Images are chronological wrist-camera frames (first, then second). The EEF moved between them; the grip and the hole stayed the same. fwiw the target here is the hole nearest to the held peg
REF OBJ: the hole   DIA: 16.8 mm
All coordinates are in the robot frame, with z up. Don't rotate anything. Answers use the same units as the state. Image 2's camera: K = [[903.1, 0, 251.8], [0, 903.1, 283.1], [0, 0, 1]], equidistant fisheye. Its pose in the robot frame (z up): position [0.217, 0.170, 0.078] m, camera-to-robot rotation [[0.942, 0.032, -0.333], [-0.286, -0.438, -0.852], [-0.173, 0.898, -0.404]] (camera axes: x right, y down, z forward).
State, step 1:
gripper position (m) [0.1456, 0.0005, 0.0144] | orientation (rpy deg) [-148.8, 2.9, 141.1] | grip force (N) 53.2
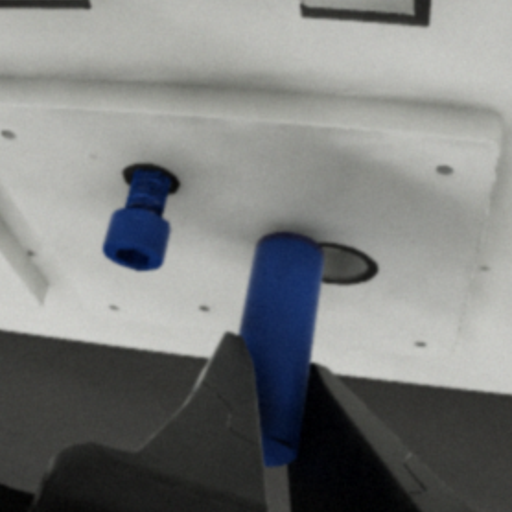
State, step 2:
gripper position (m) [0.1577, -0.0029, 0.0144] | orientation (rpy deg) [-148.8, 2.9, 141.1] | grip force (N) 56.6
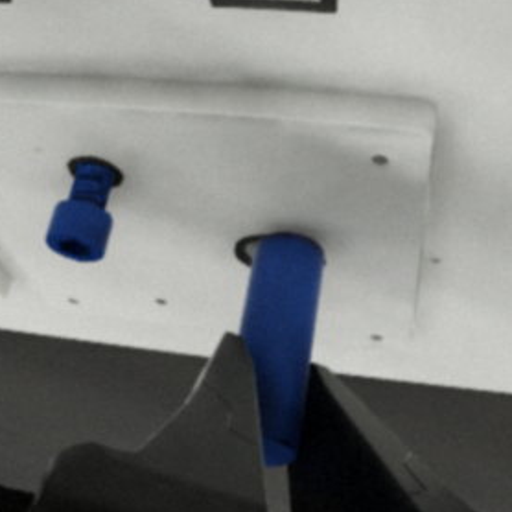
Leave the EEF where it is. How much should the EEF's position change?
[0.0000, 0.0000, 0.0000]
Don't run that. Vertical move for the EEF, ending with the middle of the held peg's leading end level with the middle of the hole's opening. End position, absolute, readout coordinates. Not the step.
[0.1577, -0.0029, 0.0121]
